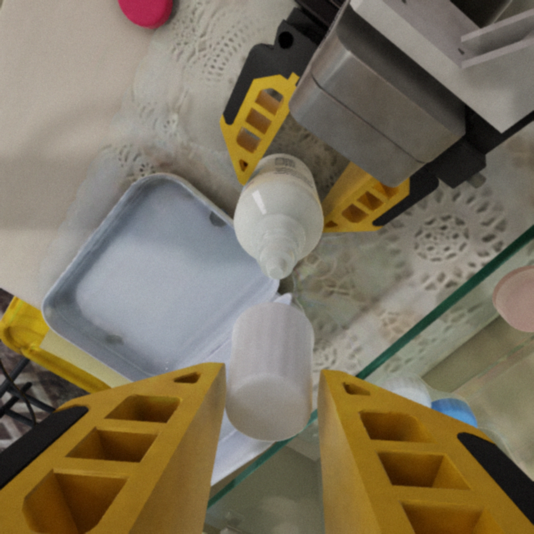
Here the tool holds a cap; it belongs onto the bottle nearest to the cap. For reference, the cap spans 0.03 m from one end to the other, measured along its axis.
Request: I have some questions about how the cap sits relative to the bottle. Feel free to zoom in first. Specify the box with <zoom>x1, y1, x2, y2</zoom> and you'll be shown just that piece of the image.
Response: <zoom>170, 220, 390, 440</zoom>
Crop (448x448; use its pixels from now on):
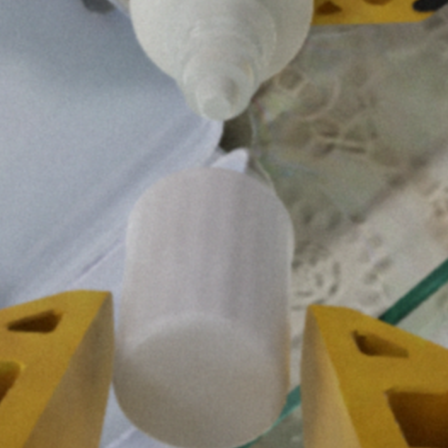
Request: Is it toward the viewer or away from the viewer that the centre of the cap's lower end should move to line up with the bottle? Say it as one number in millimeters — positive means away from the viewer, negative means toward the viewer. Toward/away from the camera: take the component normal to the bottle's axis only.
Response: -5.9
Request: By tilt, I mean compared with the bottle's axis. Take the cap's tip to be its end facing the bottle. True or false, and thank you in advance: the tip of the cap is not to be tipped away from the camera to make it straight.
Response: True
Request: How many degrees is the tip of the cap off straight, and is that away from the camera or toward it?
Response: 4°, away from the camera
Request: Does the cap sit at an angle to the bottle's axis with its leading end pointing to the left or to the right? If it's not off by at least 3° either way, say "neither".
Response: neither
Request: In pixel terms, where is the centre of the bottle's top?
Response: (217, 108)
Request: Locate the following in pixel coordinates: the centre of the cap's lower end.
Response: (210, 238)
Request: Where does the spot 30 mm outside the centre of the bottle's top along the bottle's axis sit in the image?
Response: (210, 205)
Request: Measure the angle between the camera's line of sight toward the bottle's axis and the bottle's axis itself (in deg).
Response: 28°
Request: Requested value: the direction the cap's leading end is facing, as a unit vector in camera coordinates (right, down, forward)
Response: [0.06, -0.39, 0.92]
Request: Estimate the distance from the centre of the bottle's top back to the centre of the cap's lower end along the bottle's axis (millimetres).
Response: 30.1 mm
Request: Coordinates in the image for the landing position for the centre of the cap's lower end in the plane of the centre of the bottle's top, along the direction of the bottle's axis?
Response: (216, 136)
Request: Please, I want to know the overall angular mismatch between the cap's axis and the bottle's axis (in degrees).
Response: 4°
